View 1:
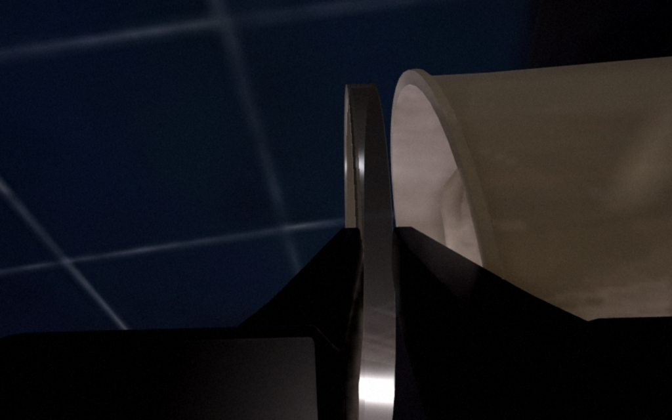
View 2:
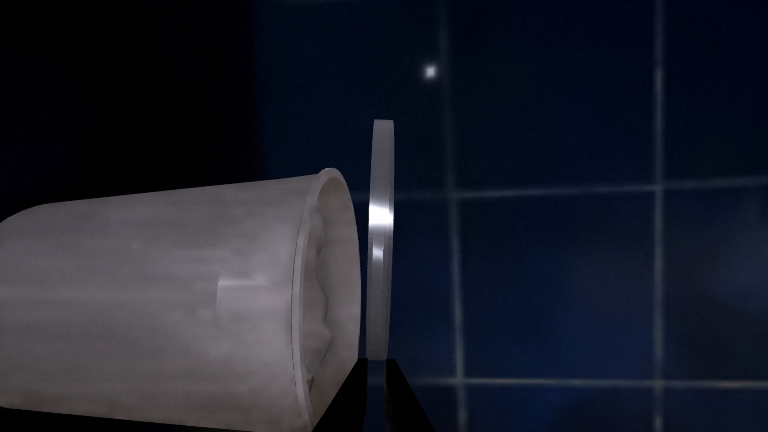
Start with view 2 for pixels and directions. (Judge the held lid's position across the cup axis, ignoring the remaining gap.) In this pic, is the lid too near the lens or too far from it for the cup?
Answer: Too far

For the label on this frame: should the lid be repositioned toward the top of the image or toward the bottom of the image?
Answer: Bottom

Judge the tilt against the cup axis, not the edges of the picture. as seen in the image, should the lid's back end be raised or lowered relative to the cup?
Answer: it should be raised.

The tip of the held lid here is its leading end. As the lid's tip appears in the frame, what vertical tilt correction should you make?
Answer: Tip tilted down

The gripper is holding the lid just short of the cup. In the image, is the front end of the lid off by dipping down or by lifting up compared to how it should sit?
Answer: up

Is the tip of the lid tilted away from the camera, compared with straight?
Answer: No

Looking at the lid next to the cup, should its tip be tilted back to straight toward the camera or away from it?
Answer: Its tip should be tilted back away from the camera.
